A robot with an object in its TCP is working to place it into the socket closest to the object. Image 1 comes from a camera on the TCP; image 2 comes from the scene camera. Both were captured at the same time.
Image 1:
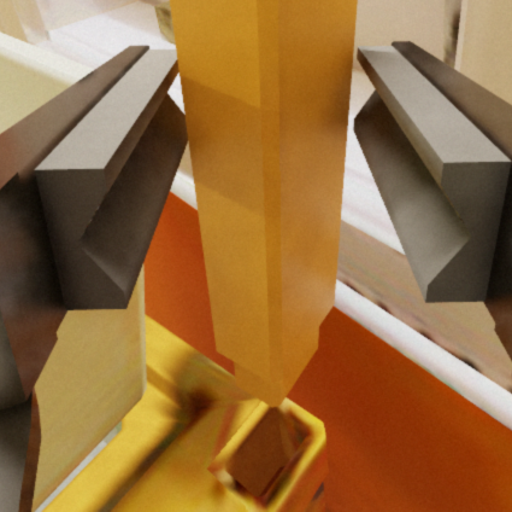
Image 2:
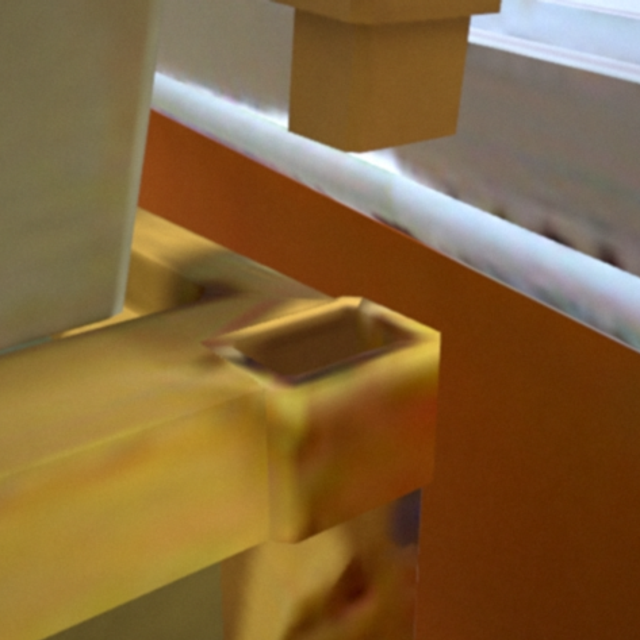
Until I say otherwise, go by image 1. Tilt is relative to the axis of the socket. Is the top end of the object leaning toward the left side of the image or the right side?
Right side

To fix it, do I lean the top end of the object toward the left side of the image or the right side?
Left side

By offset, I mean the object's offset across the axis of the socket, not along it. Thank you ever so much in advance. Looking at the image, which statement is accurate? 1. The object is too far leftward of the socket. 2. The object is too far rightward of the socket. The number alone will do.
2

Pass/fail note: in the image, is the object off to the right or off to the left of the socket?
Off to the right

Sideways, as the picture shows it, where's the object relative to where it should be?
Too far right

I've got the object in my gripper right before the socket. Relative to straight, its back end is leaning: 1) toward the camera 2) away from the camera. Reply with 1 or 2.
1

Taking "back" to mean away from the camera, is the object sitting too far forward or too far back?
too far back

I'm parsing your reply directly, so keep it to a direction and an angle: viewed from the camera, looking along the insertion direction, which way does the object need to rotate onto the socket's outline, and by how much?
clockwise 5.6°
